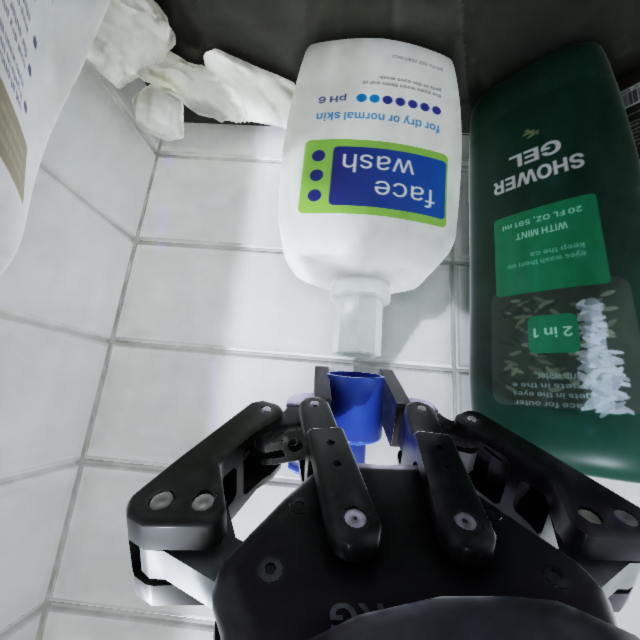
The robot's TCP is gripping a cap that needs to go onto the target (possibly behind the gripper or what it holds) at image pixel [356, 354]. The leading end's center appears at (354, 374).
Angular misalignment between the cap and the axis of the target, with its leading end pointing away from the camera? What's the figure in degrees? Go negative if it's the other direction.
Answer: -11
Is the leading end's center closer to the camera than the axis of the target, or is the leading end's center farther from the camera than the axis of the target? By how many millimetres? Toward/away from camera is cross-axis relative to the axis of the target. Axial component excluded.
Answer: Unclear from this view: somewhere between 13 mm closer and 2 mm farther. I'd look again from closer, or from another side.
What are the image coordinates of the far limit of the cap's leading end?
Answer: (355, 371)
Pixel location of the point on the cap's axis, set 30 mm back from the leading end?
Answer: (352, 434)
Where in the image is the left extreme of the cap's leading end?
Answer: (325, 372)
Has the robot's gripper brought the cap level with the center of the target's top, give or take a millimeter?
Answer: no
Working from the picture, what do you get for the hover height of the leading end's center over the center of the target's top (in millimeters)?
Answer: 10 mm
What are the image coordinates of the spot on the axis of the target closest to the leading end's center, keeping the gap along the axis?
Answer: (355, 374)
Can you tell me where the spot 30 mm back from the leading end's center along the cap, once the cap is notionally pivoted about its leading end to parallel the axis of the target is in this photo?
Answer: (351, 436)
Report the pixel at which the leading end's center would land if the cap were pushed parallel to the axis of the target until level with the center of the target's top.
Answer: (356, 354)
